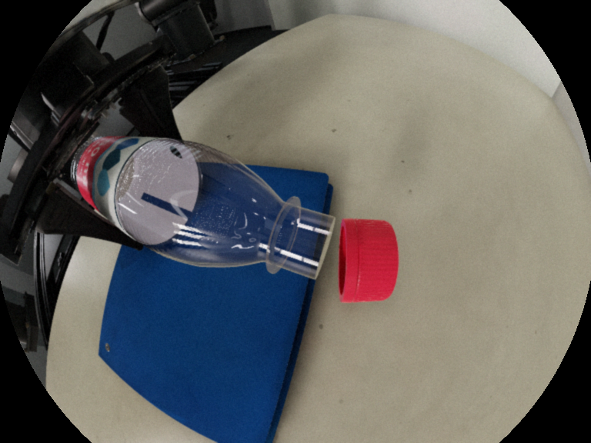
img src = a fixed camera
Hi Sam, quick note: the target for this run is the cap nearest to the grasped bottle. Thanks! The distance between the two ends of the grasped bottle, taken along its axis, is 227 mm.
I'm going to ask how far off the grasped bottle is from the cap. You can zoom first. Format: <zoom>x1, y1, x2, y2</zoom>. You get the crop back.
<zoom>130, 110, 430, 410</zoom>
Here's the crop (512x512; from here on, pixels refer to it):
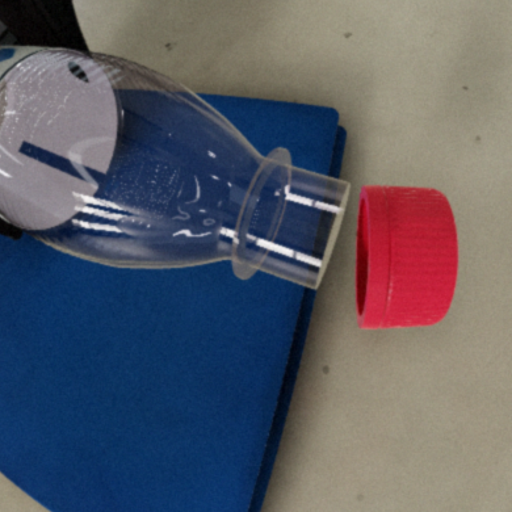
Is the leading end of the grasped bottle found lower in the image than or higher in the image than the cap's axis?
Higher
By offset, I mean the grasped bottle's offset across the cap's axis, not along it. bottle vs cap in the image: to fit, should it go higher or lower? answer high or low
low
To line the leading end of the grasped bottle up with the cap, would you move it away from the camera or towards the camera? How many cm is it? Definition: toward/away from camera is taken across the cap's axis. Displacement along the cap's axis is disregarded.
Unclear from this view: somewhere between 1.20 cm towards and 0.10 cm away. A closer look or another angle would help.
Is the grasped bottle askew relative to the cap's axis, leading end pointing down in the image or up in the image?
Down
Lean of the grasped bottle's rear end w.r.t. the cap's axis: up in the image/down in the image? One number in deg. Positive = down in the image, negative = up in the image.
-17
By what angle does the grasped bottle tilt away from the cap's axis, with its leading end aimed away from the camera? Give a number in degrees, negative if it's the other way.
-4
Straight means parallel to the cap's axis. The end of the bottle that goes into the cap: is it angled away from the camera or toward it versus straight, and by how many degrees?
Toward the camera, 4°
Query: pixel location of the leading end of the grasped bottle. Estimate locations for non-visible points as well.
[333, 236]
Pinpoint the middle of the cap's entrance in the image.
[361, 256]
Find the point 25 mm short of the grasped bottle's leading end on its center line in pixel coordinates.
[234, 204]
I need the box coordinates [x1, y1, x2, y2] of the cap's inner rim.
[356, 198, 368, 316]
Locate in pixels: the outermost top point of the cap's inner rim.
[362, 197]
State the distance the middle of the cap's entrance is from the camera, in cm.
7.9 cm
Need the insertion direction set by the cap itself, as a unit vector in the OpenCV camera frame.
[0.99, 0.01, -0.13]
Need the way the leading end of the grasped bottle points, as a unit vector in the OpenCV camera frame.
[0.93, 0.28, -0.24]
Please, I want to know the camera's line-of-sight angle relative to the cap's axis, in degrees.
84
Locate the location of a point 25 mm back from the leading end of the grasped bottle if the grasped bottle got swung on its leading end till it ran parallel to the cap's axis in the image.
[226, 233]
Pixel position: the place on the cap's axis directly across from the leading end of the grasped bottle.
[333, 256]
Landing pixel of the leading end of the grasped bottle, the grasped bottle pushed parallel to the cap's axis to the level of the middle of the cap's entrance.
[361, 237]
